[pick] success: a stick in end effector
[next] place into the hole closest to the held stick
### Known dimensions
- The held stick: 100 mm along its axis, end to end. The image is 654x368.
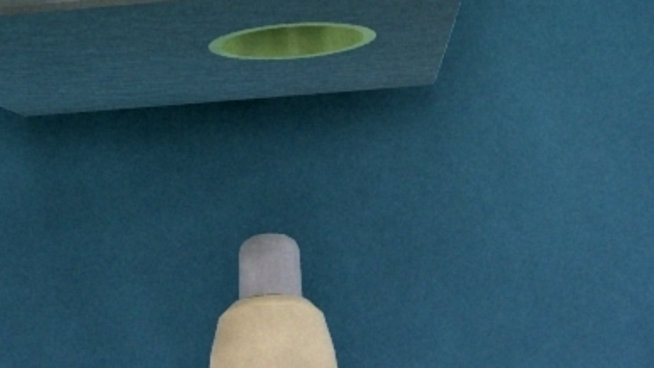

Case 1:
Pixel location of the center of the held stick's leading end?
x=268, y=238
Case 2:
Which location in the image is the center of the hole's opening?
x=292, y=42
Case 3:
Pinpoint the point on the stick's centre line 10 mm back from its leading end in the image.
x=271, y=335
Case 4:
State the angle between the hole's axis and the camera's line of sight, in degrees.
78°
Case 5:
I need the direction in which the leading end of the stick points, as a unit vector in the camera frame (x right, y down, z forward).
[-0.03, -0.89, 0.46]
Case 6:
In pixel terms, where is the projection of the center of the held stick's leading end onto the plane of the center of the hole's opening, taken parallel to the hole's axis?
x=256, y=44
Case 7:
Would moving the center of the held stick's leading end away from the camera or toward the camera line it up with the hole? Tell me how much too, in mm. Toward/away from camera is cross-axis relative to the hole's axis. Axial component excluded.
Away, 0.2 mm
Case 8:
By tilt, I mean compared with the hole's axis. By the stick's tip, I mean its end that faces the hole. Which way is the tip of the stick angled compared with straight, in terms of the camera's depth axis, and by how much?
Away from the camera, 16°
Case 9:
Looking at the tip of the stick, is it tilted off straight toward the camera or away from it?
Away
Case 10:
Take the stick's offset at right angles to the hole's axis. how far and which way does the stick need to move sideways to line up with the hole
3.8 mm right
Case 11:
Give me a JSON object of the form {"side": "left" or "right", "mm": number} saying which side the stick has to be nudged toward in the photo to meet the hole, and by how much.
{"side": "right", "mm": 3.8}
